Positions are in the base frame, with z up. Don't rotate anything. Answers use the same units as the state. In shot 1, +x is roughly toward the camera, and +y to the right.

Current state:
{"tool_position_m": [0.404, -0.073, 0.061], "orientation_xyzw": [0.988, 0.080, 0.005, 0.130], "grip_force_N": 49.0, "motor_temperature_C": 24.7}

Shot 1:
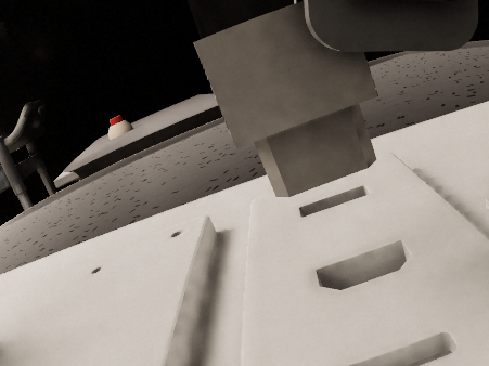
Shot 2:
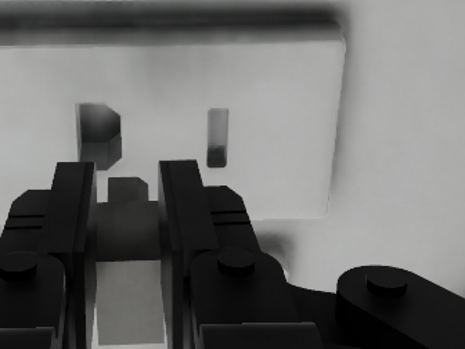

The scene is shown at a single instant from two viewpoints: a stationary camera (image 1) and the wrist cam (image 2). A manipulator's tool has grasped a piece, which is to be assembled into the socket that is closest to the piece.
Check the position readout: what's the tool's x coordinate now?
0.404 m
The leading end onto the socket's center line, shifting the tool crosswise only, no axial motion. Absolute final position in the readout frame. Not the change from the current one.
[0.397, -0.072, 0.061]
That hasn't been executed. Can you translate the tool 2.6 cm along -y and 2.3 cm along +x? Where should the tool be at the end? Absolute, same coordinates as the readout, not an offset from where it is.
[0.427, -0.099, 0.061]
